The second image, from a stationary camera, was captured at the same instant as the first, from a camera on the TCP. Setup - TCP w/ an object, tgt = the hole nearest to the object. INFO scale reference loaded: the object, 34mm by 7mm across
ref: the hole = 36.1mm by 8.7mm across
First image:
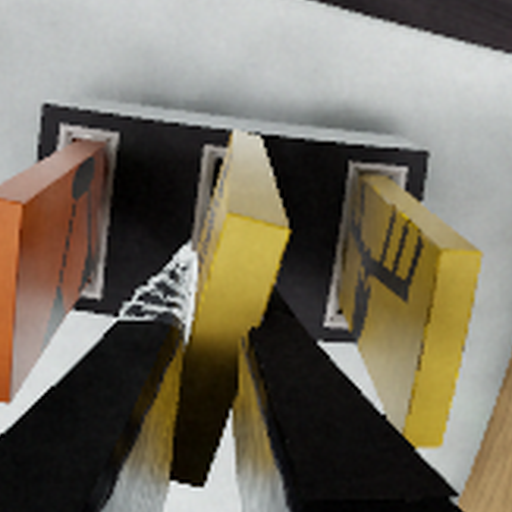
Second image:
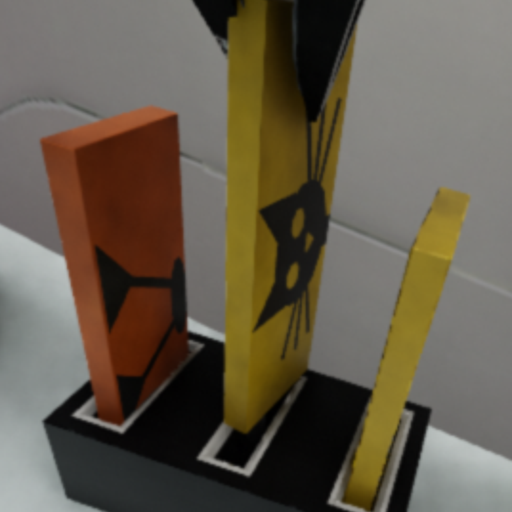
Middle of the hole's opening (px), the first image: [223, 234]
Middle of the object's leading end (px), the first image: [226, 202]
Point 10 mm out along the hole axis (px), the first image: [222, 245]
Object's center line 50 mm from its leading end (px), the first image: [222, 260]
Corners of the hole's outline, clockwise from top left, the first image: [210, 153], [255, 159], [235, 311], [192, 306]
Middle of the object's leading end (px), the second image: [269, 394]
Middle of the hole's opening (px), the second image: [258, 413]
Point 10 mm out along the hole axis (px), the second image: [260, 386]
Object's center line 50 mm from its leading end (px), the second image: [283, 228]
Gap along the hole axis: 1 mm
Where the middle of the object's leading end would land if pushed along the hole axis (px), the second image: [269, 395]
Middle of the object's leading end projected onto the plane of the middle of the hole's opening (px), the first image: [226, 201]

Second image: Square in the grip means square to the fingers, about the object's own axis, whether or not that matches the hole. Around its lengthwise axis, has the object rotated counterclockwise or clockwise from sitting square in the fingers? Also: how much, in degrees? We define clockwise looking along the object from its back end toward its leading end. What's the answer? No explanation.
Clockwise, 13 degrees

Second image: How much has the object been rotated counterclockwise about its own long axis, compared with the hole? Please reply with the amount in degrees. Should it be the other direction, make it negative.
-9

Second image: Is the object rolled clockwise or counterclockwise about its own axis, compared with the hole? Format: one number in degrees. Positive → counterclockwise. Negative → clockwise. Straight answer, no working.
-9

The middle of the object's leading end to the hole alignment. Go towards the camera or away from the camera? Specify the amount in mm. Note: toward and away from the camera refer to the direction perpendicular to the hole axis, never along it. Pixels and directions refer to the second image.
Towards, 8 mm

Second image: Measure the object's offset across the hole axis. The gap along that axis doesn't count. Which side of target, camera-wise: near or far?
Far.
